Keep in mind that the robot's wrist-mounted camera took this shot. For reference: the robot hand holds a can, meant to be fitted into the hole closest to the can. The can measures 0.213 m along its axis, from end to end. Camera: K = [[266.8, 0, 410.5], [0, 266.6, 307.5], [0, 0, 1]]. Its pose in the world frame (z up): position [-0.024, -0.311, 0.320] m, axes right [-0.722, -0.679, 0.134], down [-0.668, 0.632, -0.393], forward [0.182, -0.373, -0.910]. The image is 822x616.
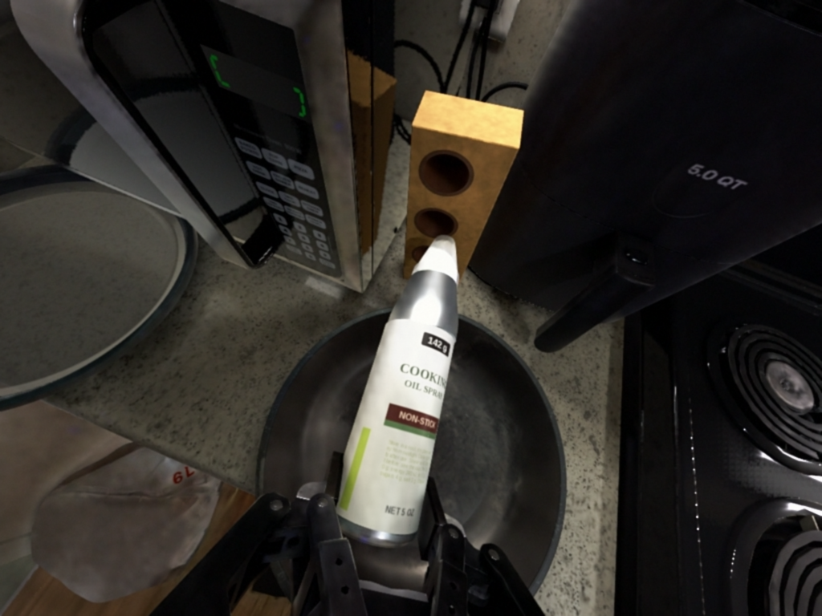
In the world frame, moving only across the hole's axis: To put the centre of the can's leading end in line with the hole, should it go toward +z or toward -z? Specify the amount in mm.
10 mm -z
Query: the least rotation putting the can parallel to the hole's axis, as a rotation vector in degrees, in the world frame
[0, 0, 1]
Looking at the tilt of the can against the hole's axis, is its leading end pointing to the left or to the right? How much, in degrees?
1° right
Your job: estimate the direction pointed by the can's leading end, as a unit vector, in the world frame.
[0.48, -0.88, 0.00]
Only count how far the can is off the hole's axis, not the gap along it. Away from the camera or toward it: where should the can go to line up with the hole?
Away from it
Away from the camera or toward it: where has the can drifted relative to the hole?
Toward it
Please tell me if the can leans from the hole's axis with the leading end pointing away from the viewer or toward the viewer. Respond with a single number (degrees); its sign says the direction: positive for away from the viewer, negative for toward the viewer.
0
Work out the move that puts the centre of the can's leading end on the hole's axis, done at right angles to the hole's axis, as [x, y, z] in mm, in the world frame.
[10.4, 5.8, -9.8]
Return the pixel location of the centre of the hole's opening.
[435, 224]
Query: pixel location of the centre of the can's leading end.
[445, 240]
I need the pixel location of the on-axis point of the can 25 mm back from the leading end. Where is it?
[439, 262]
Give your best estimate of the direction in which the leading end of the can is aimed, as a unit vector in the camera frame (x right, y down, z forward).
[0.25, -0.87, 0.42]
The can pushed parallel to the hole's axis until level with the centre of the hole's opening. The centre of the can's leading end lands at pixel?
[450, 220]
